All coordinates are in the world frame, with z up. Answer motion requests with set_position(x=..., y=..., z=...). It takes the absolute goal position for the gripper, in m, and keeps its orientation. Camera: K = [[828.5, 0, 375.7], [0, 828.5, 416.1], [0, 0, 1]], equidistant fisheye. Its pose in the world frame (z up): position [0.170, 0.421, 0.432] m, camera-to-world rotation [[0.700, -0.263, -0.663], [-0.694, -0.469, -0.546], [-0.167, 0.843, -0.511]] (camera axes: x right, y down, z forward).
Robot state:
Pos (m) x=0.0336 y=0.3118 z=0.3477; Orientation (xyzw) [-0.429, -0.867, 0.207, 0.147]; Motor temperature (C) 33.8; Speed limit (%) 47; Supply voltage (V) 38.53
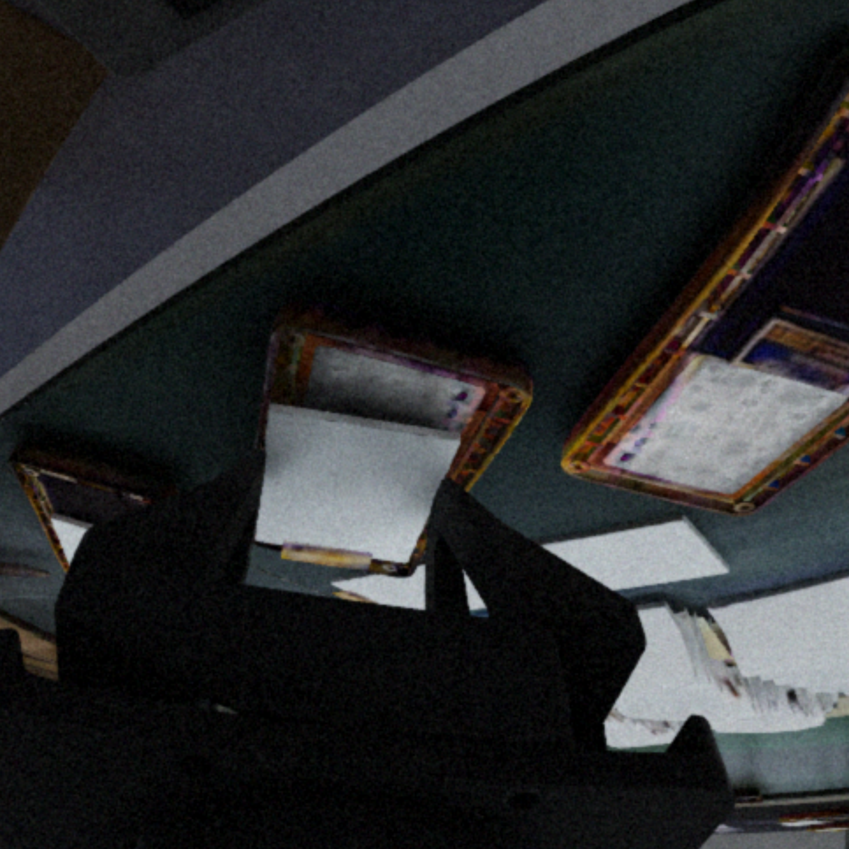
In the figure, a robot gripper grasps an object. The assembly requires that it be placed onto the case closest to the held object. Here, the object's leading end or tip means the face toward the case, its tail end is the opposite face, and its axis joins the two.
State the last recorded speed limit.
47%
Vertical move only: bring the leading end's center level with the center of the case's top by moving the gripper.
set_position(x=0.0336, y=0.3118, z=0.3402)
